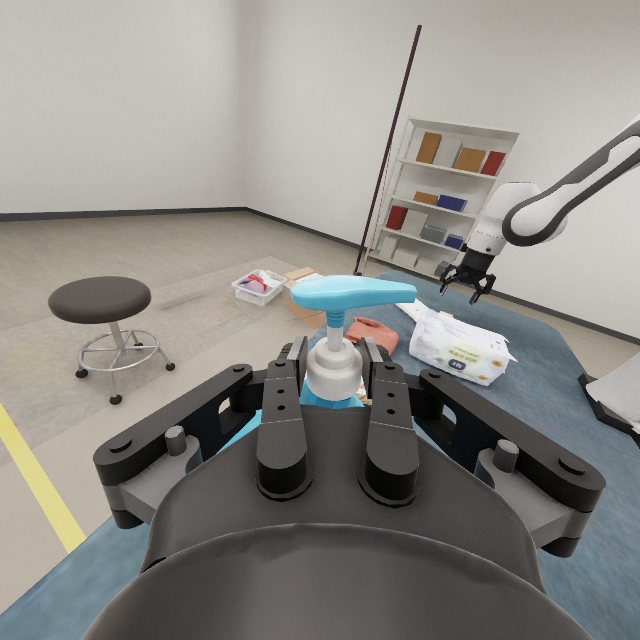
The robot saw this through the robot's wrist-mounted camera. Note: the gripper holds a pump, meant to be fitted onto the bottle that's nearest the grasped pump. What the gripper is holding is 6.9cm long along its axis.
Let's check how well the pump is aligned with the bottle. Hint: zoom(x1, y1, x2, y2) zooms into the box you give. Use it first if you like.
zoom(260, 270, 430, 440)
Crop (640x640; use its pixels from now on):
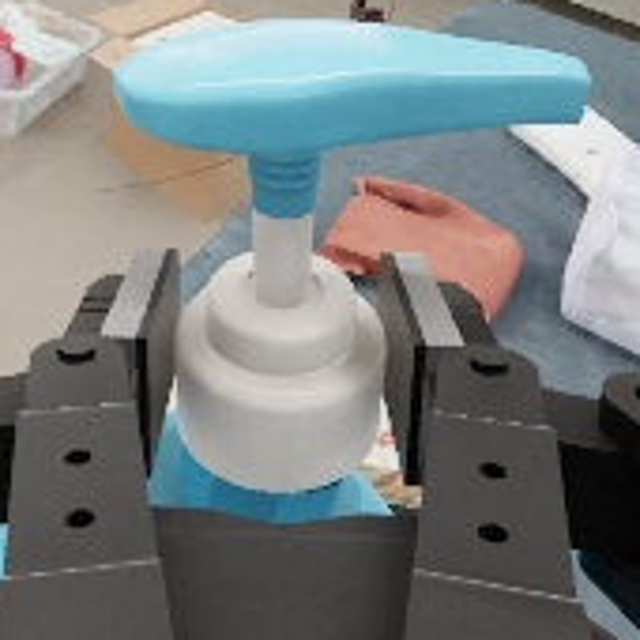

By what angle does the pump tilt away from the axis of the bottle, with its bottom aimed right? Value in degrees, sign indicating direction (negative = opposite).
11

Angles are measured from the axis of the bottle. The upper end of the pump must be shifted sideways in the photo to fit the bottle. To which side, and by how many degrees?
Right, 11°

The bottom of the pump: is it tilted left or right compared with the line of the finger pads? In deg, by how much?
0°

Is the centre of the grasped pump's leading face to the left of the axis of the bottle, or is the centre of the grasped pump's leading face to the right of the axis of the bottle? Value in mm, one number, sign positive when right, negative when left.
-0.4
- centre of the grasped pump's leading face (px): [277, 411]
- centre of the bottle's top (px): [273, 429]
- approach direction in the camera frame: [-0.19, 0.83, 0.53]
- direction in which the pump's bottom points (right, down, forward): [0.01, 0.86, 0.51]
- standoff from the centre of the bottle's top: 4.3 mm
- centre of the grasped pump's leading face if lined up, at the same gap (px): [279, 412]
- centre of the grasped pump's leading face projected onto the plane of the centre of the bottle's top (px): [272, 428]
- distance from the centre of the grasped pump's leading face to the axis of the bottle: 0.4 mm
